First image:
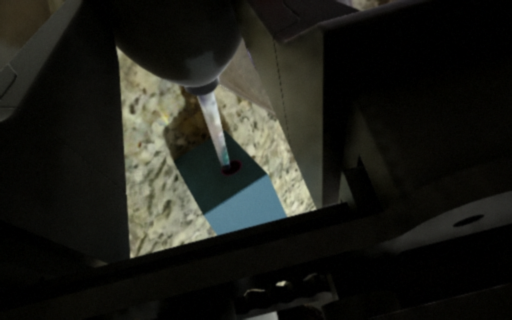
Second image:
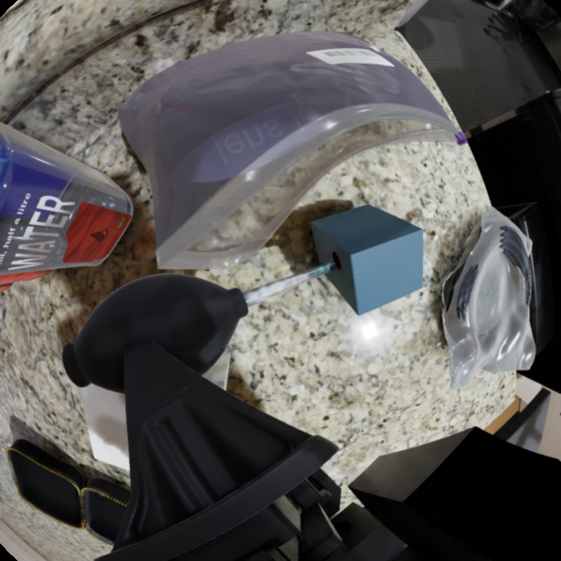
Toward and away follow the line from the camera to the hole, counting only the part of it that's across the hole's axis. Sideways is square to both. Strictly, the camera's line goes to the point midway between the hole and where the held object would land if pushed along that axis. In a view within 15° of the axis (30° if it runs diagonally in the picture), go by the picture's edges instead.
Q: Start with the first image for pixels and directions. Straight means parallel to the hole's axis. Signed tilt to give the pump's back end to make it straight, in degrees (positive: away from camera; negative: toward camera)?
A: +13°

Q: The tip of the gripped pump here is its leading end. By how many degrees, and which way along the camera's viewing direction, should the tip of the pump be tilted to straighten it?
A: 13° toward the camera

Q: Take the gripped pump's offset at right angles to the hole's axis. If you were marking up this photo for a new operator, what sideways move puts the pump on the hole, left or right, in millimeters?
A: Right, 2.5 mm

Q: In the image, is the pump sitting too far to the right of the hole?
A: No

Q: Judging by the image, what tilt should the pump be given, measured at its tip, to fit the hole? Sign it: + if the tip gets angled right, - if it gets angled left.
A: 8°

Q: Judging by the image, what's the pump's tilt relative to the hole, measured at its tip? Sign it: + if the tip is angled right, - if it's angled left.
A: -8°

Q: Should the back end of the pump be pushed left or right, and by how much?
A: Left, 8°
